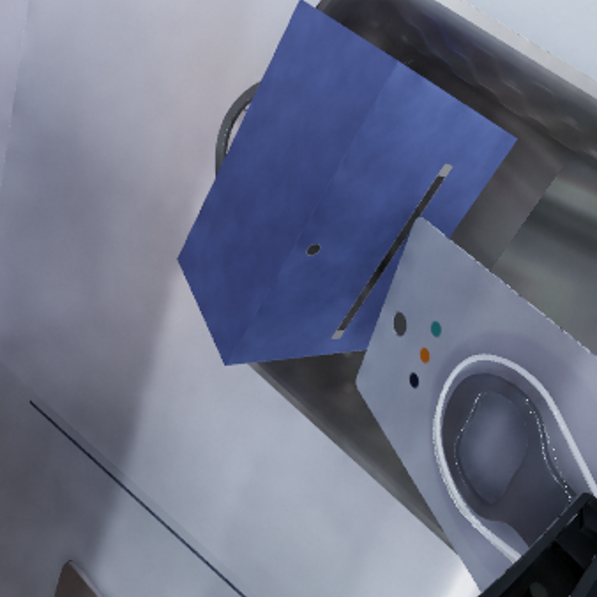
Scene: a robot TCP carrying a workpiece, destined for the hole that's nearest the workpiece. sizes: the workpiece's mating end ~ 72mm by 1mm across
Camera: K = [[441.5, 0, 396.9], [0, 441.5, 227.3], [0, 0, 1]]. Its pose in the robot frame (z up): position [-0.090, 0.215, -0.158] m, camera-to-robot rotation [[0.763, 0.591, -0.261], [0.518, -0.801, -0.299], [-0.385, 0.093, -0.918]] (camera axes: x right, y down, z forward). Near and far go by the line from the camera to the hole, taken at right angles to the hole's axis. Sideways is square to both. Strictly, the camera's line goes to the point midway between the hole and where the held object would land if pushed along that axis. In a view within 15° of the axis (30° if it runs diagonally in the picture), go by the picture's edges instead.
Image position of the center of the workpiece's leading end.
(384, 305)
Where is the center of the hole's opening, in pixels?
(387, 258)
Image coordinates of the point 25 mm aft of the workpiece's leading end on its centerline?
(422, 351)
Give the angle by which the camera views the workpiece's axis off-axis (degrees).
48
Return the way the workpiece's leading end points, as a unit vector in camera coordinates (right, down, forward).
[-0.50, -0.45, 0.74]
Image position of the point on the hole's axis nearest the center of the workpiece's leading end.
(411, 285)
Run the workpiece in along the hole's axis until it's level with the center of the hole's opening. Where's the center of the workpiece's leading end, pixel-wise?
(361, 276)
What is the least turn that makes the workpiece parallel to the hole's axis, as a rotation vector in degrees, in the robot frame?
[2, 11, -6]
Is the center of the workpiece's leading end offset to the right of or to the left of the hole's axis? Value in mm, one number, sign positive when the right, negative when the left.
-12.0
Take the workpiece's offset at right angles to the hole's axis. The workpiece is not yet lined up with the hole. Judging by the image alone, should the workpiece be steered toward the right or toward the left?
Toward the right
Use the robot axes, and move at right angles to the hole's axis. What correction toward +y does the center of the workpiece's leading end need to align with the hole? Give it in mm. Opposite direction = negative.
9.5
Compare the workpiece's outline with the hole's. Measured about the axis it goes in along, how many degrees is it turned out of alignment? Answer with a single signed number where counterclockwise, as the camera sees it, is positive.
+10 degrees
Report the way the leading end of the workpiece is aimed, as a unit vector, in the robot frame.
[-0.84, -0.12, -0.53]
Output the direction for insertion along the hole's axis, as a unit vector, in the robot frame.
[-0.93, 0.00, -0.37]
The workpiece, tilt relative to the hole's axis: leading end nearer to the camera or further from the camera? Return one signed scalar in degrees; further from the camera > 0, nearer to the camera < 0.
13
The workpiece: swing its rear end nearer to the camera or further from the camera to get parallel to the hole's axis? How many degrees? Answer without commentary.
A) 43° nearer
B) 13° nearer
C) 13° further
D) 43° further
C
